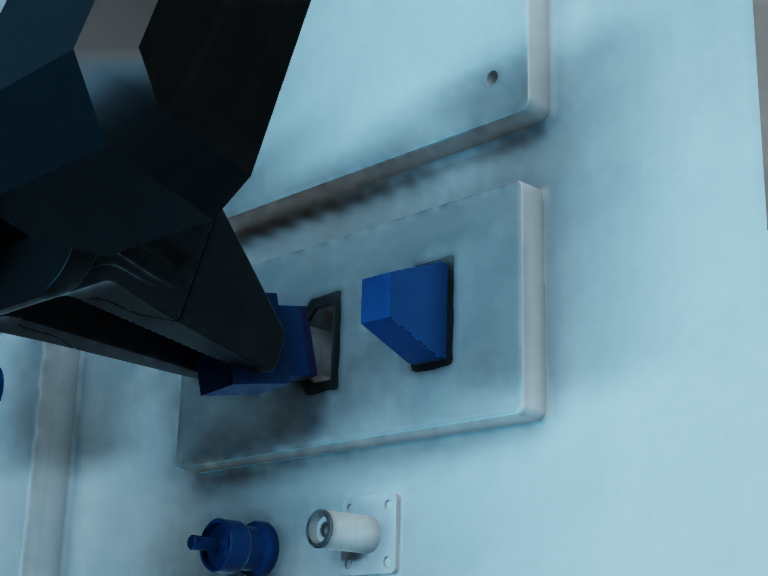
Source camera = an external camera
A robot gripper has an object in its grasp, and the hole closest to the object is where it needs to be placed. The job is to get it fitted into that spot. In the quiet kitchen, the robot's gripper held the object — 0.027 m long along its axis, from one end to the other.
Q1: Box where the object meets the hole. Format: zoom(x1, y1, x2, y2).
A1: zoom(240, 260, 410, 430)
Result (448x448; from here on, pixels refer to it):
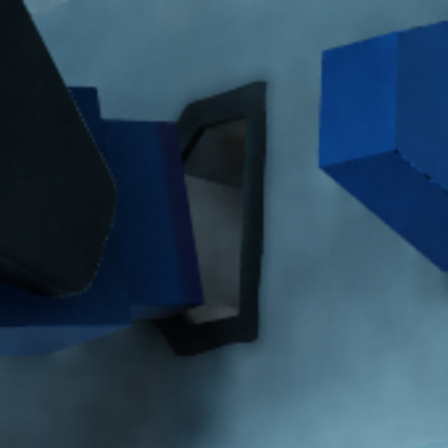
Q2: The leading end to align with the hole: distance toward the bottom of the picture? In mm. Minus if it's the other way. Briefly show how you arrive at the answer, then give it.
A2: Leading end at [161, 223], hole at [204, 222]
Gap along the axis ≈ 4.7 mm
Pushed straight in, it lands at [201, 233]
Its miss has a component of 11.6 px toward the bottom of the picture
Scale that way ≈ 11.17 px/mm
Offset = 11.6 / 11.17 = 1.0 mm
Final answer: -1.0
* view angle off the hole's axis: 50 degrees
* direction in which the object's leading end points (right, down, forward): [0.70, 0.04, 0.71]
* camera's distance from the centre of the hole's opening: 30.6 cm
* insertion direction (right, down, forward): [0.71, 0.22, 0.67]
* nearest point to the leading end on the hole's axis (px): [164, 211]
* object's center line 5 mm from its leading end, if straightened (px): [118, 212]
